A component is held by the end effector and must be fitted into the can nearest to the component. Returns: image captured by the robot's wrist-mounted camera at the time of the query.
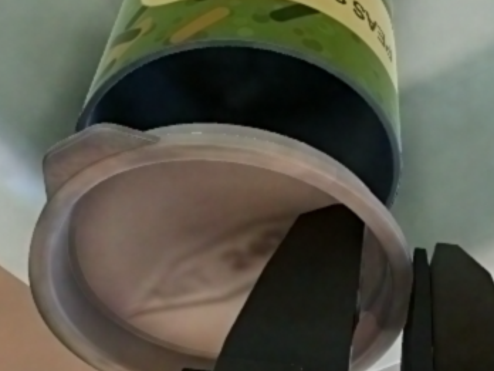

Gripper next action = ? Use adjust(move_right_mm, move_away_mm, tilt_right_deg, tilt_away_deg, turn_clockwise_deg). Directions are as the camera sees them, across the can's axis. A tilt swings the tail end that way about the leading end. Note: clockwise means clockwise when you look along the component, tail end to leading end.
adjust(-0.4, 0.2, 1, 2, 0)
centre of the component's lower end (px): (231, 250)
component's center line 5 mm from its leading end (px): (227, 271)
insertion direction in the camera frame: [-0.05, -0.60, 0.80]
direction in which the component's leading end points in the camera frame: [-0.04, -0.58, 0.82]
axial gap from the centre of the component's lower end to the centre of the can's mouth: 20.4 mm
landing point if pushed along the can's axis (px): (242, 170)
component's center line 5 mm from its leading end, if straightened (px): (227, 272)
